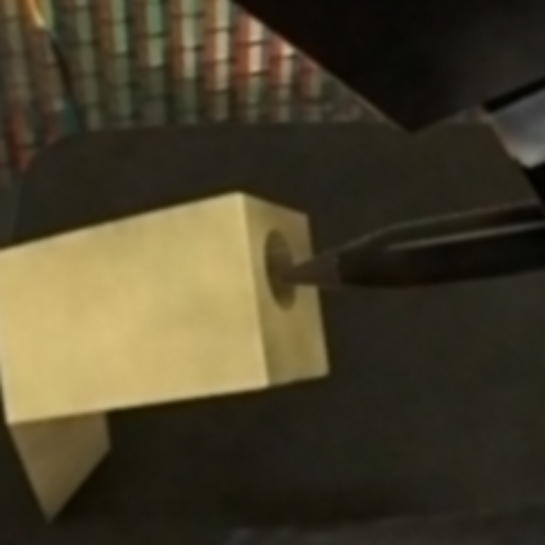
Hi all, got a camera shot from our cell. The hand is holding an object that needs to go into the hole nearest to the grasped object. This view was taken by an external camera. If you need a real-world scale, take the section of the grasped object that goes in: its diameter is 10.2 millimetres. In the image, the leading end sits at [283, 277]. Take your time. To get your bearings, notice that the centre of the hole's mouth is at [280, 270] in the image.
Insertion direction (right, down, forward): [-0.96, 0.12, 0.25]
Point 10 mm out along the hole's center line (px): [338, 259]
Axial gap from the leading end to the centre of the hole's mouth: 2.2 mm
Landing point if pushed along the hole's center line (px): [270, 279]

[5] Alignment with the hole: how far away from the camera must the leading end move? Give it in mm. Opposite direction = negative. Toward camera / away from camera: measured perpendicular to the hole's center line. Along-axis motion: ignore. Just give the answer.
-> 5.5

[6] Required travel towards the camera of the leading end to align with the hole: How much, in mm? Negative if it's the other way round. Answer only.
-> -5.5

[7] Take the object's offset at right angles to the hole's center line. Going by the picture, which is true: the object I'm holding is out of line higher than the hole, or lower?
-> lower
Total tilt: 1°
